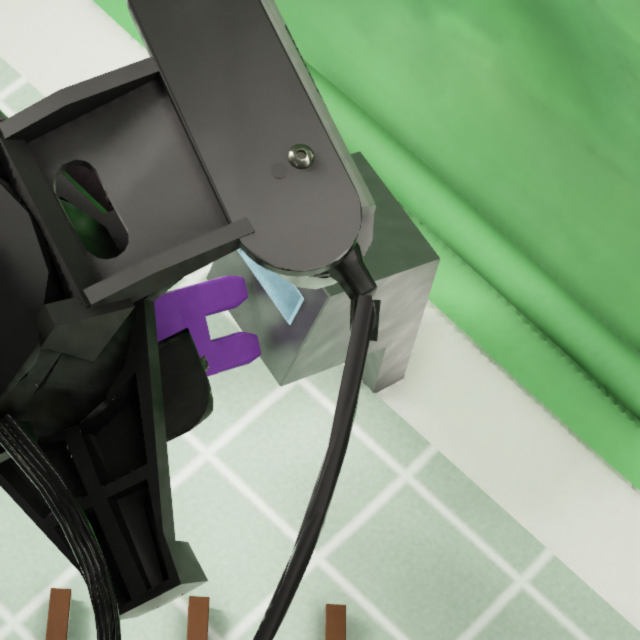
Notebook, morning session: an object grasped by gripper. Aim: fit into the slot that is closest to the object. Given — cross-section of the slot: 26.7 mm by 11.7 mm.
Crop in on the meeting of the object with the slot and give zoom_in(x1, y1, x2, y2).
zoom_in(130, 170, 410, 450)
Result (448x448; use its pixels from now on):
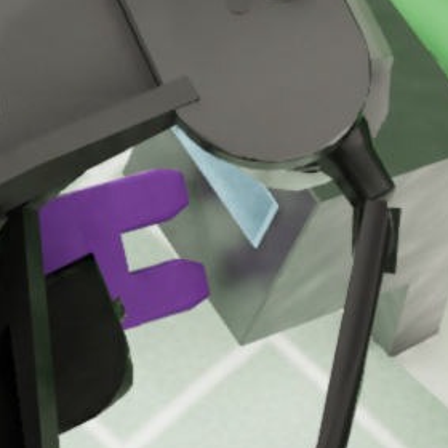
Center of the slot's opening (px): (223, 165)
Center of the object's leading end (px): (192, 233)
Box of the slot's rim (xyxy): [174, 88, 274, 242]
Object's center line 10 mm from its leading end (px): (148, 246)
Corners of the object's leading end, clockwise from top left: (171, 169), (184, 168), (213, 297), (200, 298)
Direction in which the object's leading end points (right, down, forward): [0.76, -0.23, 0.61]
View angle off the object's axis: 55°
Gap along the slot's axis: 2.1 mm
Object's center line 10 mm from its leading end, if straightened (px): (147, 249)
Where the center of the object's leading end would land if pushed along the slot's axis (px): (201, 230)
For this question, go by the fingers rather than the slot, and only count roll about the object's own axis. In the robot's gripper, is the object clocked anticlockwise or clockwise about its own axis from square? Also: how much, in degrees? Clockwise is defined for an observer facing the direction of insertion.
21° clockwise
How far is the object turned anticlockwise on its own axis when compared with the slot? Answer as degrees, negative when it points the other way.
-35
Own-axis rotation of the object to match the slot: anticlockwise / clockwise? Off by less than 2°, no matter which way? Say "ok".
Anticlockwise
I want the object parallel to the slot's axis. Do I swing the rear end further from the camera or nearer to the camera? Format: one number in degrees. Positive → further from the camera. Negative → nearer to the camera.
+3
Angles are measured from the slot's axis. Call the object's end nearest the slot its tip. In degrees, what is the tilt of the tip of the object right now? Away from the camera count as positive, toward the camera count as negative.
+3°
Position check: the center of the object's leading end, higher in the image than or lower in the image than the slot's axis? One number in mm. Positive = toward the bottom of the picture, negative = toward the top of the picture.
+9.8
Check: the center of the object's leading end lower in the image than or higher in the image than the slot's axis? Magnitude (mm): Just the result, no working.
9.8 mm lower
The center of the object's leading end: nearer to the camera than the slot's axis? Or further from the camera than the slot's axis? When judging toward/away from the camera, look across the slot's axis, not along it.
Further
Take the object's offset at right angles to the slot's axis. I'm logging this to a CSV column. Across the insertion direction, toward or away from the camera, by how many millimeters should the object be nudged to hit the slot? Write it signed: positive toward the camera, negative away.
13.5
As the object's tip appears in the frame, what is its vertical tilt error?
Tip tilted down
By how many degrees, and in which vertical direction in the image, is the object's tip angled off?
2° down
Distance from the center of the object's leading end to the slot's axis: 16.7 mm
